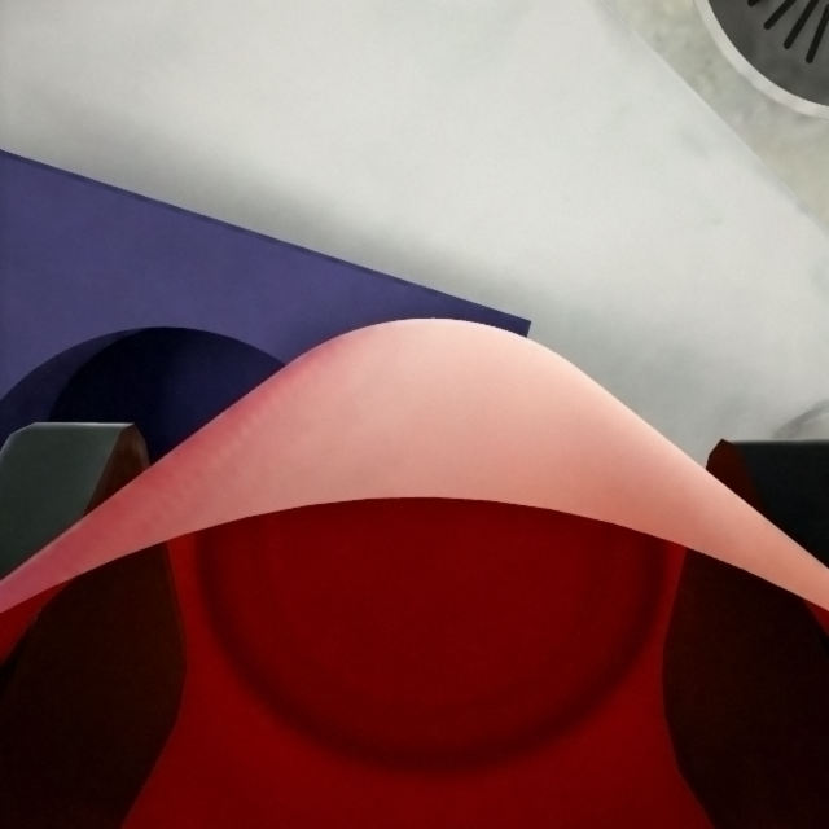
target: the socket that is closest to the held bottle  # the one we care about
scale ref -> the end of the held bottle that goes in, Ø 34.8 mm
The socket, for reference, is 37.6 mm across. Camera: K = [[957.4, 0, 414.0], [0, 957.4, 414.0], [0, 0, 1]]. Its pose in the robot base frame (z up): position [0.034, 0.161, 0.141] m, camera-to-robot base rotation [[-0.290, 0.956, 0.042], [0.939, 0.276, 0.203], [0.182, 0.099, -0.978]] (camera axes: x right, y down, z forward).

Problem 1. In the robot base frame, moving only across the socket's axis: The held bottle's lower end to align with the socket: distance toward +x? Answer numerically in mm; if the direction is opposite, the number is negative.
8.3
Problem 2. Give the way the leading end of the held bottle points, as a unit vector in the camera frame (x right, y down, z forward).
[0.02, -0.17, 0.99]
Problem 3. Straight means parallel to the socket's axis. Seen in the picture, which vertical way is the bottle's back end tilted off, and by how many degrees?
Down, 4°
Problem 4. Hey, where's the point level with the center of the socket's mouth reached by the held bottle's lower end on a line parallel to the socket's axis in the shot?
(387, 499)
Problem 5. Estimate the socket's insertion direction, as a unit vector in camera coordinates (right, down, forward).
[-0.18, -0.10, 0.98]
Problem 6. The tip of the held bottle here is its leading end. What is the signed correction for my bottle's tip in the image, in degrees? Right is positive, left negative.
-12°
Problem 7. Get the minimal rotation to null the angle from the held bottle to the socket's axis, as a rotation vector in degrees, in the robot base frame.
[-10, -7, 0]
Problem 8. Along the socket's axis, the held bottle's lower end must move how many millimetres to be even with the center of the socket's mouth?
Hard to tell when looking along the axis: probably 16 to 27 mm. A look from the side would settle it.
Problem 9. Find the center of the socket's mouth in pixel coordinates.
(169, 532)
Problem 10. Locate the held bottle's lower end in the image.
(429, 549)
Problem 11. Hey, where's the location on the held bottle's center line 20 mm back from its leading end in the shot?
(428, 662)
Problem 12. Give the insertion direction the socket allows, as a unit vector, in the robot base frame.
[0.00, 0.00, -1.00]
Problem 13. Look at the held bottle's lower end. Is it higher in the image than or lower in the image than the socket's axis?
higher
